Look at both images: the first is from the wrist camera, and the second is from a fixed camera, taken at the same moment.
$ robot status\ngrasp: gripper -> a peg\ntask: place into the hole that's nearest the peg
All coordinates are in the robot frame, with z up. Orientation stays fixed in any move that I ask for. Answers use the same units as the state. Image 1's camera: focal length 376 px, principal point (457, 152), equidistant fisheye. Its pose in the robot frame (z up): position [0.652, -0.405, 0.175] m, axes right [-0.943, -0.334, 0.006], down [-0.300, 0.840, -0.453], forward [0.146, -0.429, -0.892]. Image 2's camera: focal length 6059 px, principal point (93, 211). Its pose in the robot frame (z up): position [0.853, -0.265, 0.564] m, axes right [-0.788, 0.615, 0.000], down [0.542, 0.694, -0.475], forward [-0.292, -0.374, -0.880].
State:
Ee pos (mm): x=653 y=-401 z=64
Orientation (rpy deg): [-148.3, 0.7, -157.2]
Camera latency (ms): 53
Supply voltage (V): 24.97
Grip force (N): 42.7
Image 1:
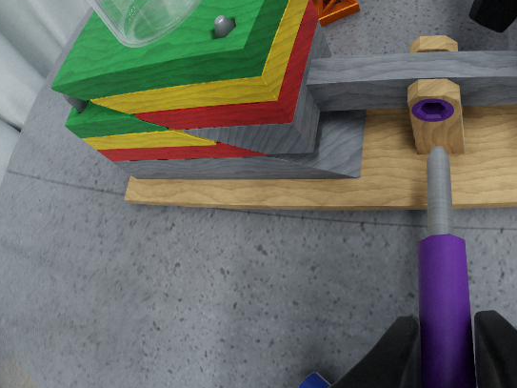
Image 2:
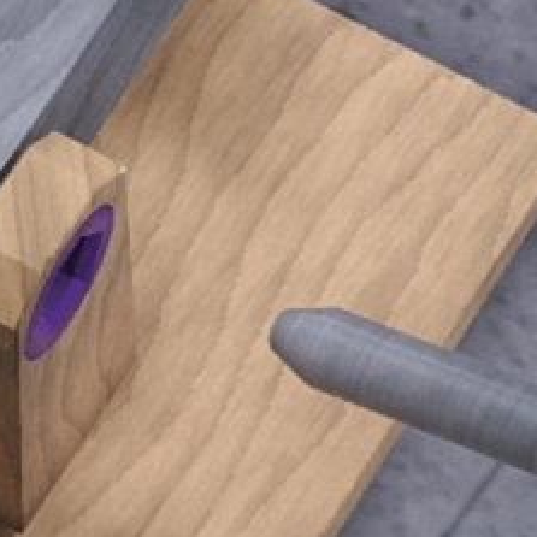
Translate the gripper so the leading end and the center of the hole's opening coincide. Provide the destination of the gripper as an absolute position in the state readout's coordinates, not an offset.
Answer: x=663 y=-421 z=56
